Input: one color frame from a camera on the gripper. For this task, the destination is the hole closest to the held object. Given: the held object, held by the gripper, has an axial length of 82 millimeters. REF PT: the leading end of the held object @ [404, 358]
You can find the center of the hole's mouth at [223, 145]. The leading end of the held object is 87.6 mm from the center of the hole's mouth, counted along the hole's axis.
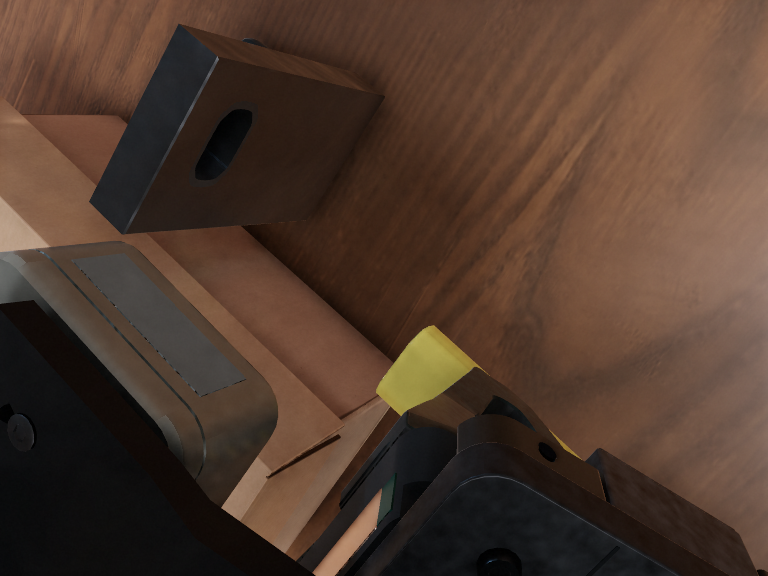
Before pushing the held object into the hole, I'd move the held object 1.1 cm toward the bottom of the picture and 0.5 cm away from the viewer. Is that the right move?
No. That move goes the wrong way. Move the held object 1.1 cm toward the top of the picture and 0.5 cm away from the viewer. Then guide it straight in.
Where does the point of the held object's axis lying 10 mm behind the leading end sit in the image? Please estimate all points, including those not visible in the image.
[431, 383]
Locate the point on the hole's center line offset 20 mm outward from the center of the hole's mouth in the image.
[268, 184]
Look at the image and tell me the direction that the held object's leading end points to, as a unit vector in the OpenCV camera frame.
[-0.72, -0.64, 0.28]
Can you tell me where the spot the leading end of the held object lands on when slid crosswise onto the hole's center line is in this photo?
[433, 331]
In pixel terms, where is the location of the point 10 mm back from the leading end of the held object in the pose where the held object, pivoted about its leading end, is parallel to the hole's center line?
[431, 383]
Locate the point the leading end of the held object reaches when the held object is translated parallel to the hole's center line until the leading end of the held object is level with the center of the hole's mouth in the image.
[192, 165]
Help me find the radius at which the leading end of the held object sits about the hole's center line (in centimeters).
1.2 cm
